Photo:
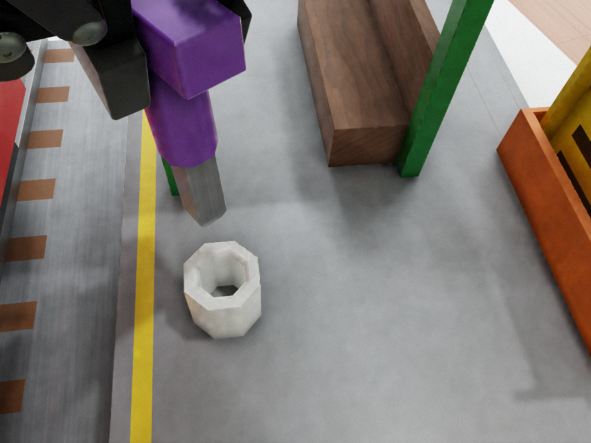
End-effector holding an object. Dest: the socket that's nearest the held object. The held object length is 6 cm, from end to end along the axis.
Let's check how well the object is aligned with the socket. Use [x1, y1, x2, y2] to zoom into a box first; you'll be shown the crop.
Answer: [90, 120, 330, 360]
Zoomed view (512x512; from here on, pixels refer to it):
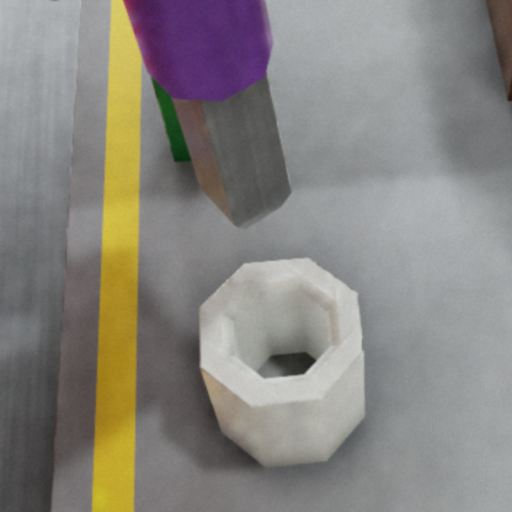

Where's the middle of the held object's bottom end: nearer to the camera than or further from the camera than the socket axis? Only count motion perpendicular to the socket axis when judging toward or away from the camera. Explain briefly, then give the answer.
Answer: Bottom at [250, 204], socket at [280, 328]
Gap along the axis ≈ 24.4 mm
Pushed straight in, it lands at [267, 299]
Its miss has a component of 30.7 px further from the camera
Scale that way ≈ 6.41 px/mm
Offset = 30.7 / 6.41 = 4.8 mm
Answer: further

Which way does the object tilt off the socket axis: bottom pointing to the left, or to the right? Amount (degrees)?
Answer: right, 3°

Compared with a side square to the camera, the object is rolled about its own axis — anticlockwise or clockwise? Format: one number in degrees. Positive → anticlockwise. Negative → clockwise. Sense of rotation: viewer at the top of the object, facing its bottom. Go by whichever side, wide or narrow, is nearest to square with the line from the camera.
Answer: 23

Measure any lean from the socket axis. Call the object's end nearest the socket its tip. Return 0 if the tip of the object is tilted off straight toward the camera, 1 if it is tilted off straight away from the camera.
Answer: 0

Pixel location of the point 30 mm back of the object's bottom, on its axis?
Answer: [199, 14]

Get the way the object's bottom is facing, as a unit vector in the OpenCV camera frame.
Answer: [0.02, 0.61, 0.79]
